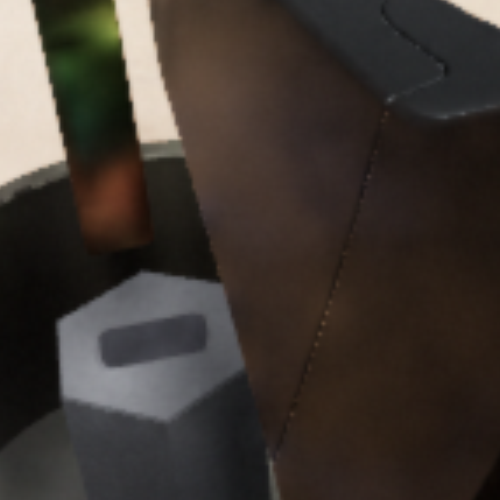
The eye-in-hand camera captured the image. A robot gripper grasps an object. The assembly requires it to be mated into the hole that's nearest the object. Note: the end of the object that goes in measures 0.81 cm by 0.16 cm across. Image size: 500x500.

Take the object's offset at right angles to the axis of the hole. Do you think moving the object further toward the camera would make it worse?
Yes
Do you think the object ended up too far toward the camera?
Yes
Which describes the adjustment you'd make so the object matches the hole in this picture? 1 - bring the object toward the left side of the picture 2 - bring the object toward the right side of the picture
2
